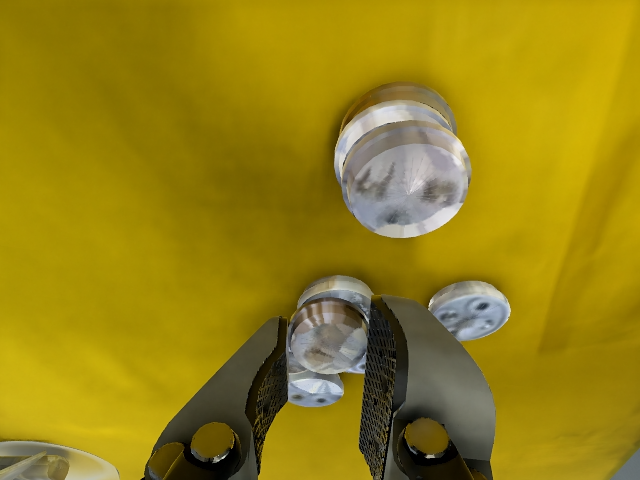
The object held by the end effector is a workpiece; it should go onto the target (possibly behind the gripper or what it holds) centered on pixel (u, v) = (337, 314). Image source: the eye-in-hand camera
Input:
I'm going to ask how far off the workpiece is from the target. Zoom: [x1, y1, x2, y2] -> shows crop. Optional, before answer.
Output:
[240, 240, 400, 400]
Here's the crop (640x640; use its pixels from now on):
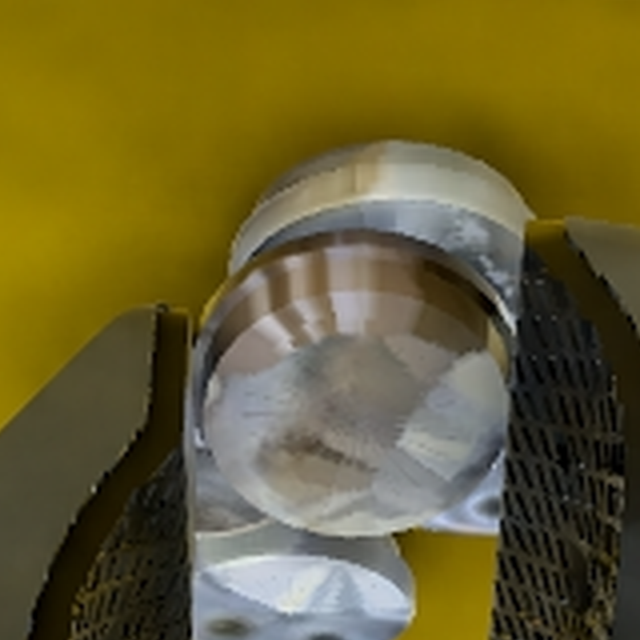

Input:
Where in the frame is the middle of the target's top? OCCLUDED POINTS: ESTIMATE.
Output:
[391, 299]

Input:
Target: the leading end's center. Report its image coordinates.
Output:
[354, 364]

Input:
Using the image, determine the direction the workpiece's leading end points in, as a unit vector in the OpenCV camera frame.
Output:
[-0.01, -0.41, 0.91]

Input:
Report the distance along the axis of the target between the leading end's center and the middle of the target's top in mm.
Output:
4 mm

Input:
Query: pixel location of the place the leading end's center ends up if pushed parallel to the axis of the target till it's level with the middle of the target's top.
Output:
[353, 322]

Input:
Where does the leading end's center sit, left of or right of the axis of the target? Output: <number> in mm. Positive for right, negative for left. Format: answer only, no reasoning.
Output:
-3

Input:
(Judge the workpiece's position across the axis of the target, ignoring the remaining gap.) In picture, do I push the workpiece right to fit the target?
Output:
Yes

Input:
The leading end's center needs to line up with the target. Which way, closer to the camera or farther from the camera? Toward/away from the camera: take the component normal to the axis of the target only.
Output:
Closer

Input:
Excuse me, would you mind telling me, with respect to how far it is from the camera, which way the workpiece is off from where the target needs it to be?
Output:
Too far from the camera

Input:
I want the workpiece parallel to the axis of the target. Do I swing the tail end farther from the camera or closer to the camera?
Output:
Farther

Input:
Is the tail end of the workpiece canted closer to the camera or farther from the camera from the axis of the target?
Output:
Closer

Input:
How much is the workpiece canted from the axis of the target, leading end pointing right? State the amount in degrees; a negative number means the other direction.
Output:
-1
